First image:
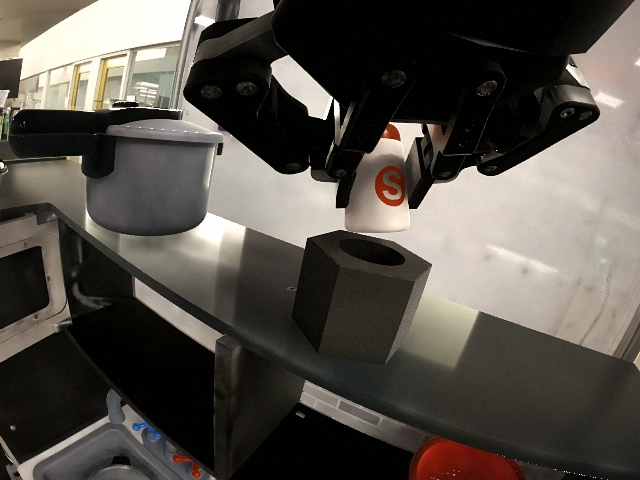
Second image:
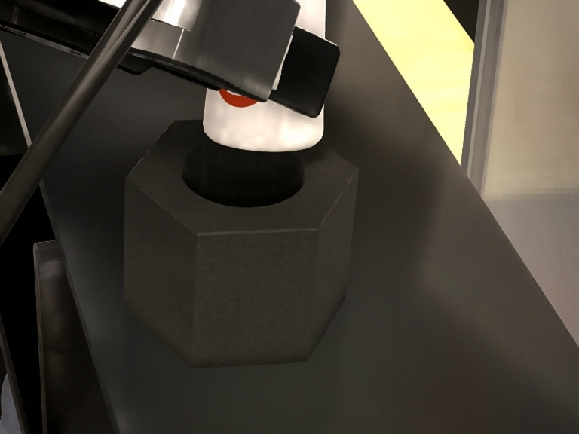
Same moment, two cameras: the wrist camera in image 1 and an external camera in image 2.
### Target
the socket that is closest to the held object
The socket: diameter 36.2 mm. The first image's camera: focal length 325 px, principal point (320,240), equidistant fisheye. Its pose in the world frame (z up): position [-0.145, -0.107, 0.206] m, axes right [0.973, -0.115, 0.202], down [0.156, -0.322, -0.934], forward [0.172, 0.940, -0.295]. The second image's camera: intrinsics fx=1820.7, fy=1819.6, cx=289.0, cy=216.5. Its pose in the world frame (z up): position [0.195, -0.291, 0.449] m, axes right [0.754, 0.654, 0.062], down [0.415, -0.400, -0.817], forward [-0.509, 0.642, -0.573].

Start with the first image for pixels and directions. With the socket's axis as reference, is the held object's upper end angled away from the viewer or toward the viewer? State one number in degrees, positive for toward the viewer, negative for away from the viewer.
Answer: -9.3

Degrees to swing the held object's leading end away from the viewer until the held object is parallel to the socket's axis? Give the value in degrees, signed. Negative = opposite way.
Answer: +9.3

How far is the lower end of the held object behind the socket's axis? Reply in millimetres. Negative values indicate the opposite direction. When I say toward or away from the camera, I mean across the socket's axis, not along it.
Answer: +5.7

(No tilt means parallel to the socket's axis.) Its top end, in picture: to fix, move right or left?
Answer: right
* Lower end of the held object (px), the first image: (377,231)
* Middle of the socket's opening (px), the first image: (372,251)
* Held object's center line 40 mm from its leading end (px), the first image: (374,155)
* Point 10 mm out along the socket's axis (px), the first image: (376,233)
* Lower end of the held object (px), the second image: (262,139)
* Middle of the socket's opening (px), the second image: (243,171)
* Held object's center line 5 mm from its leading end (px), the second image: (263,122)
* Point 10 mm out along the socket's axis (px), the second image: (244,142)
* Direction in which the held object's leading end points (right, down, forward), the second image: [-0.06, 0.96, 0.29]
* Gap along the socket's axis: 9.7 mm
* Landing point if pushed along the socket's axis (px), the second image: (260,167)
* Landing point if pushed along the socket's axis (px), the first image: (372,248)
